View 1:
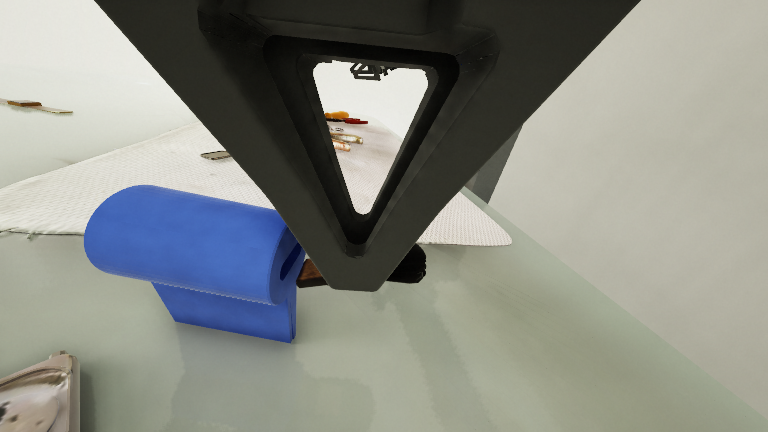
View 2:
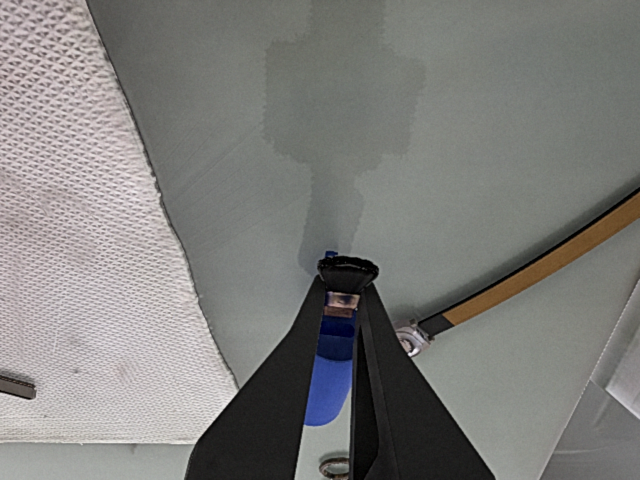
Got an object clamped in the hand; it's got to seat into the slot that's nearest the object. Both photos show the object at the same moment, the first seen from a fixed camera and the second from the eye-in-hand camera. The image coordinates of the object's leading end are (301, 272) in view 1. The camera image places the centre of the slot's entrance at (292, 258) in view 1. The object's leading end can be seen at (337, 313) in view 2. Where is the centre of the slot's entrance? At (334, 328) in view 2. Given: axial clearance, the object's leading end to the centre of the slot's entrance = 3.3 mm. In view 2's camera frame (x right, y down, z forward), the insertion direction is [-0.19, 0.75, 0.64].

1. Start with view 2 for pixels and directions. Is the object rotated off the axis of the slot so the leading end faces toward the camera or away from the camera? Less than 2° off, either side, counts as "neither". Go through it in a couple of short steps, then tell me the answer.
Leading end at (337, 313)
30 mm back along its center line: (346, 277)
If it were straight, that would be at (356, 256)
The difference has a component of 19.5 px toward the camera
At about 2.02 px/mm, that's 19.5 / 2.02 = 9.7 mm
Its rear end leans asin(9.7 / 30) = 19° that way, so its leading end points away from the camera
Answer: Away
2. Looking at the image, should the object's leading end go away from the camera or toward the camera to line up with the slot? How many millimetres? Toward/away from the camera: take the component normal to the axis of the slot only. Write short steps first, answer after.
View 2: leading end at (337, 313), slot at (334, 328)
View 1: leading end at (301, 272), slot at (292, 258)
Let g be the gap along the axis, d the offset away from view 2's camera, and s the offset to the right in view 2
s ≈ -0.6 mm
In view 2 it looks 5.8 mm out along the axis: 0.64 g + 0.77 d = 5.8
In view 1 it looks 4.0 mm out along the axis: 0.95 g + 0.15 d - 0.27 s = 4.0
Solving: g = 3.3 mm, d = 4.8 mm
Answer: Toward, 4.8 mm
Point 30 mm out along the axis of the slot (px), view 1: (384, 276)
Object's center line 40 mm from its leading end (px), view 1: (422, 258)
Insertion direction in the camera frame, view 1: [-0.98, -0.20, -0.02]
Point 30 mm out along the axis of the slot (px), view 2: (353, 273)
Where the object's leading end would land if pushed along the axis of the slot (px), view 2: (335, 319)
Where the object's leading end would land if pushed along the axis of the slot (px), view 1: (291, 271)
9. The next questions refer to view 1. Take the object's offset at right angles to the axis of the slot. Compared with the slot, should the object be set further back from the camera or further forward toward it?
Further forward
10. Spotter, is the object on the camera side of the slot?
No
